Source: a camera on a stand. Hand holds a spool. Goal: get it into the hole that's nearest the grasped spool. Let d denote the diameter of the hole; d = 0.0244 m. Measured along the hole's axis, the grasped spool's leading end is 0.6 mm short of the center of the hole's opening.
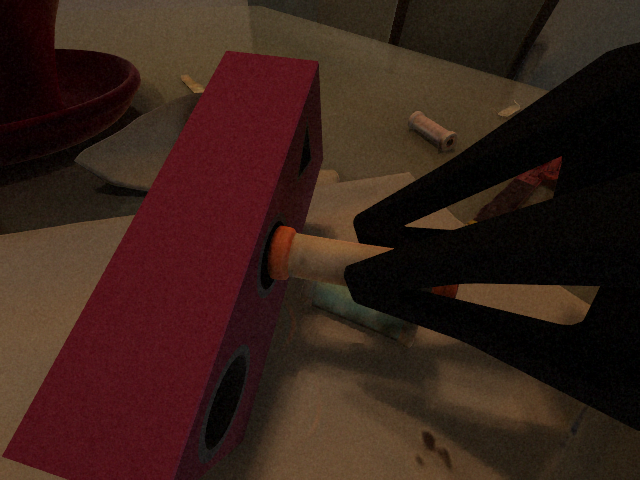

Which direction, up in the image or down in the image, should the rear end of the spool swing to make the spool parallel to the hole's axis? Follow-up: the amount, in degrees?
Down, 2 degrees
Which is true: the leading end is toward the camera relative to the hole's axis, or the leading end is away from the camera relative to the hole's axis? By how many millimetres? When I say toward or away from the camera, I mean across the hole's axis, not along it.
Toward, 1.6 mm
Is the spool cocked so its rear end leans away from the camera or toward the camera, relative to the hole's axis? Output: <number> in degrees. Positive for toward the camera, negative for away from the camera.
+1
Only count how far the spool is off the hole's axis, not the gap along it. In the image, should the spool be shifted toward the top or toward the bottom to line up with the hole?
Toward the bottom
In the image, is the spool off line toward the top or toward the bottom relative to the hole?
Toward the top
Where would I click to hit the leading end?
x=274, y=251
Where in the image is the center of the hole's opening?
x=273, y=255
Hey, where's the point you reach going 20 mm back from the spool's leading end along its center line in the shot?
x=331, y=260
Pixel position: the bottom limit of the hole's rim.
x=266, y=289
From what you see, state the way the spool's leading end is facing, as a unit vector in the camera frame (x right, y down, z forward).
[-0.98, -0.15, 0.13]
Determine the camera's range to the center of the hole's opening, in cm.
10.1 cm
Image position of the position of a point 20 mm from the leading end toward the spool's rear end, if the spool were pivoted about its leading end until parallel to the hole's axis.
x=331, y=263
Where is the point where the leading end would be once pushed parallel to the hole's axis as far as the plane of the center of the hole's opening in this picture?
x=273, y=251
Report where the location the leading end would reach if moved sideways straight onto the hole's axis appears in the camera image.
x=275, y=255
